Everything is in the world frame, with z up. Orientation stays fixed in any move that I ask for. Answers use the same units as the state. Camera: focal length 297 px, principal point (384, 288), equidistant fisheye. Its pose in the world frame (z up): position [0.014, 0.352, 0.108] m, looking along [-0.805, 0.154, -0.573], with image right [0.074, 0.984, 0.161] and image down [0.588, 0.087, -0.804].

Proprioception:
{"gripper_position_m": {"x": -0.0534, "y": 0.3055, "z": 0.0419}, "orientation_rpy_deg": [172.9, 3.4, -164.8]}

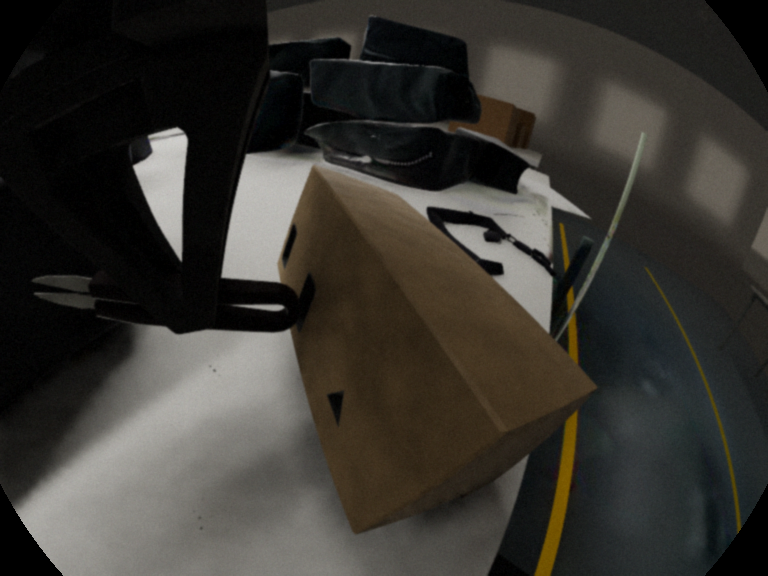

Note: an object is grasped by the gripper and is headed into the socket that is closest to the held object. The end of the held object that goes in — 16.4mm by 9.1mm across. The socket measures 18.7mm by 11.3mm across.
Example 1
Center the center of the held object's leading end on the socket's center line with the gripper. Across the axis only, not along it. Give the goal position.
{"x": -0.0561, "y": 0.3049, "z": 0.0428}

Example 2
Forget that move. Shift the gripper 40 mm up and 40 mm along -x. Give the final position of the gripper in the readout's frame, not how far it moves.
{"x": -0.0934, "y": 0.3055, "z": 0.0819}
